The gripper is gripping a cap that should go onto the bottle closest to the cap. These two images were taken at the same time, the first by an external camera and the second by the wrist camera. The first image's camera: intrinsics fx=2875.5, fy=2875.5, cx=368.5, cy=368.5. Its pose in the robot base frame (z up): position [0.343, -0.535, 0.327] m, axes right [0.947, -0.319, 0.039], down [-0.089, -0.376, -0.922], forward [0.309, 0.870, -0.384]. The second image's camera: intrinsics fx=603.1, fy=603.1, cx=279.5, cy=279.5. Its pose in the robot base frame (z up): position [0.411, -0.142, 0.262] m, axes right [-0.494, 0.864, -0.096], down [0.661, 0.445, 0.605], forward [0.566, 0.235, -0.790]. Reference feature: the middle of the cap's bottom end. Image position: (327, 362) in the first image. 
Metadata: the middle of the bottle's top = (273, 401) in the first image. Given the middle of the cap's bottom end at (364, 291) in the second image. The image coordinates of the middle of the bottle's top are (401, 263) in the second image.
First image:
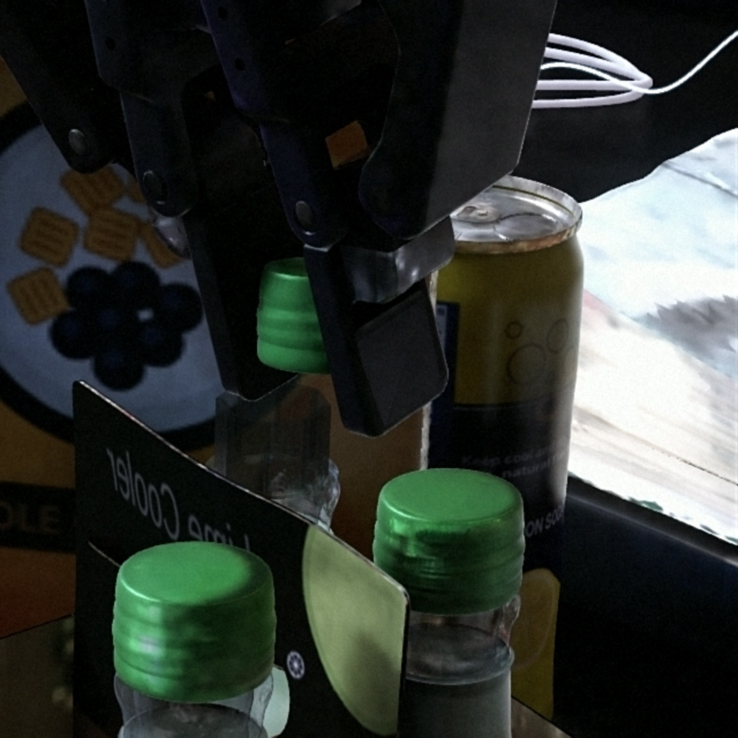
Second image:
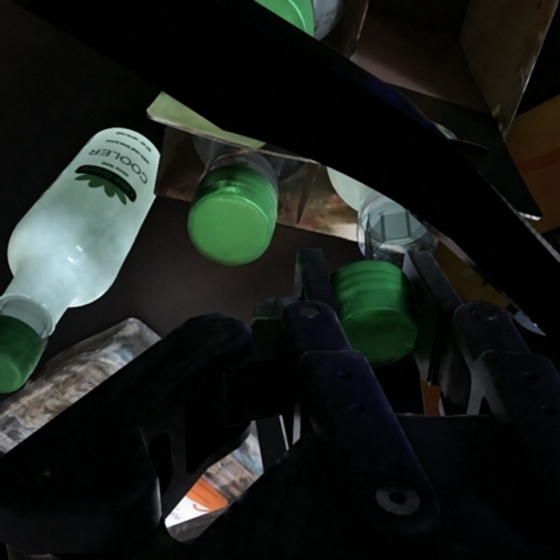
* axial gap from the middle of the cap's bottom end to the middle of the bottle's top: 10 mm
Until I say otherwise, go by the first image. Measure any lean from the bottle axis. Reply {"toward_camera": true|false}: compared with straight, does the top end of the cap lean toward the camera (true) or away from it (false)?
{"toward_camera": false}
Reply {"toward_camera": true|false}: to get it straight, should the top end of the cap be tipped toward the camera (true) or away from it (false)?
{"toward_camera": true}
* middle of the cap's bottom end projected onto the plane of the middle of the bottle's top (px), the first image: (326, 413)
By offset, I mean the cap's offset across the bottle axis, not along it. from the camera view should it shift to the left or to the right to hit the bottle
to the left
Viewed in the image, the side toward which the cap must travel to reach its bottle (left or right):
Left
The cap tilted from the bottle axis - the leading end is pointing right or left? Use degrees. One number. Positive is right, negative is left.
0
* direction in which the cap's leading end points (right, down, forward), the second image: [-0.03, -0.72, 0.70]
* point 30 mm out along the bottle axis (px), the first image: (277, 248)
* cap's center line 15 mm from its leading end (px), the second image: (371, 332)
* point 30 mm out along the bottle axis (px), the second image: (408, 333)
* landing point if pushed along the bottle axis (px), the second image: (364, 269)
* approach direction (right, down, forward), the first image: [-0.04, 0.92, 0.38]
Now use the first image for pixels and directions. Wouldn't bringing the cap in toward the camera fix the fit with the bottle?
No
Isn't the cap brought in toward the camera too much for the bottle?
Yes
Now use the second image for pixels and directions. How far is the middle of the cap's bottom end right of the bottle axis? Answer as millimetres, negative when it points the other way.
-11
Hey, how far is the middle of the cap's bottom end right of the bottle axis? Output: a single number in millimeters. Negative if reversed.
-11
